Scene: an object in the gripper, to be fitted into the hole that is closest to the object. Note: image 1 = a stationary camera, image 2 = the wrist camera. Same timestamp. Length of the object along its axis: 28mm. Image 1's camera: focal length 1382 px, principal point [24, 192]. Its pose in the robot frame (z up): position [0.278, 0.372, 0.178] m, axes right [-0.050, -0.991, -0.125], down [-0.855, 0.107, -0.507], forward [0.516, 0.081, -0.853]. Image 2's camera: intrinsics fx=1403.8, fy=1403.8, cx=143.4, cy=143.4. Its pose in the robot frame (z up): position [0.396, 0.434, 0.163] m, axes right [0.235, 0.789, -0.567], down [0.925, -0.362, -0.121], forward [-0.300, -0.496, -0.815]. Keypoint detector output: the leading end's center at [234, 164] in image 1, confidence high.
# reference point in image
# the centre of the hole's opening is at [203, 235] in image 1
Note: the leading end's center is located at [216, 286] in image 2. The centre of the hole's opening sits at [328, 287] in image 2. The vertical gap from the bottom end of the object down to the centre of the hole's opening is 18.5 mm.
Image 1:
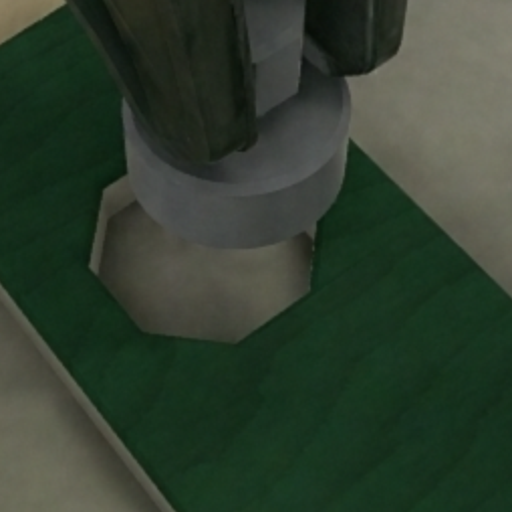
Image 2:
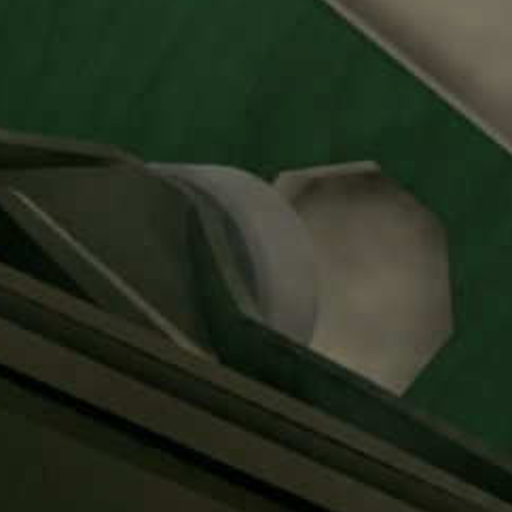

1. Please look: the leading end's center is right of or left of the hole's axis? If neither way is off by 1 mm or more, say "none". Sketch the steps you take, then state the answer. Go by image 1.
Leading end at [234, 164], hole at [203, 235]
Gap along the axis ≈ 18.5 mm
Pushed straight in, it lands at [234, 237]
Its miss has a component of 31.1 px right
Scale that way ≈ 7.59 px/mm
Offset = 31.1 / 7.59 = 4.1 mm
Answer: Right

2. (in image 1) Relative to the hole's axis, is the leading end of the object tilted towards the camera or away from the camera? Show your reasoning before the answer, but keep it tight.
Leading end at [234, 164]
10 mm back along its center line: [235, 112]
If it were straight, that would be at [235, 118]
The difference has a component of 6.3 px away from the camera
At about 7.26 px/mm, that's 6.3 / 7.26 = 0.9 mm
Its rear end leans asin(0.9 / 10) = 5° that way, so its leading end points towards the camera
Answer: Towards
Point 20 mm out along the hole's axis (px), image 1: [200, 155]
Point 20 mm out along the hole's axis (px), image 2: [241, 280]
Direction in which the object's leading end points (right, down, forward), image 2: [0.55, 0.04, 0.83]
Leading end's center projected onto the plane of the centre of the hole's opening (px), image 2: [298, 292]
